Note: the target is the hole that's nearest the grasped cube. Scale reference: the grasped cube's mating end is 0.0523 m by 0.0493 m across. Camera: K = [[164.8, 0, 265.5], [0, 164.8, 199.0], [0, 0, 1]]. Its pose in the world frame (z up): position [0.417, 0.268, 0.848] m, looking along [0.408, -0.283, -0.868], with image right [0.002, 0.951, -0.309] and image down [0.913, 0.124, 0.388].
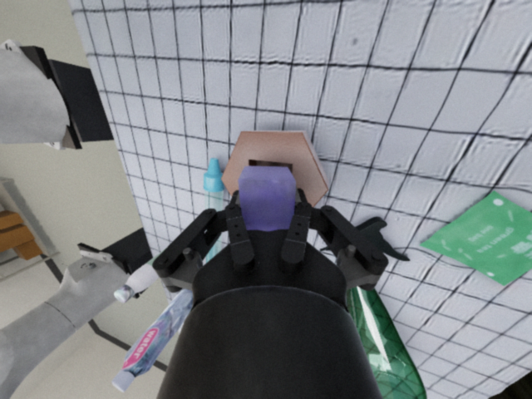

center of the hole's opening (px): (269, 184)
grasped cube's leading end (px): (266, 187)
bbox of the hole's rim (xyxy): [248, 159, 292, 207]
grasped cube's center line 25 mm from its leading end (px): (266, 195)
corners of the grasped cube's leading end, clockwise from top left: (244, 165), (288, 165), (286, 206), (247, 206)
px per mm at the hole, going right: 0.8
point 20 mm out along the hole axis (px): (264, 189)
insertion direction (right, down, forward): [0.31, -0.39, 0.87]
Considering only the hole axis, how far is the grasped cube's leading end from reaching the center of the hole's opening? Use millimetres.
Can't tell exactly at this size: roughly 9 to 31 mm. A closer look would settle it.
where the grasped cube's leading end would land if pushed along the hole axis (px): (269, 184)
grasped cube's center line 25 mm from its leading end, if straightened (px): (259, 195)
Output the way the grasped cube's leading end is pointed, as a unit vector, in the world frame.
[0.00, -0.29, -0.96]
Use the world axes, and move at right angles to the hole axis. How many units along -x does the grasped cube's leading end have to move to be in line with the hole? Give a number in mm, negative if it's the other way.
0.0
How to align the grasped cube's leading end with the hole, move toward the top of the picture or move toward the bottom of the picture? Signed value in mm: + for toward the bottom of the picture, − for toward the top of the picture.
0.0
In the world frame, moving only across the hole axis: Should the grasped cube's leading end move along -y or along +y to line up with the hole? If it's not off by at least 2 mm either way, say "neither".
neither
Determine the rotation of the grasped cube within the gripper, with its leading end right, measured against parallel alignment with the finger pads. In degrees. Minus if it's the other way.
0
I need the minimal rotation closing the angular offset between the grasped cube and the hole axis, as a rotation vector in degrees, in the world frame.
[17, 0, 0]
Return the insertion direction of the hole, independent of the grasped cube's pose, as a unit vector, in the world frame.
[0.00, 0.00, -1.00]
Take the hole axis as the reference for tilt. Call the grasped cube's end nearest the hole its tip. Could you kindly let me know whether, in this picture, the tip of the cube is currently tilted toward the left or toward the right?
The tip is tilted toward the left.
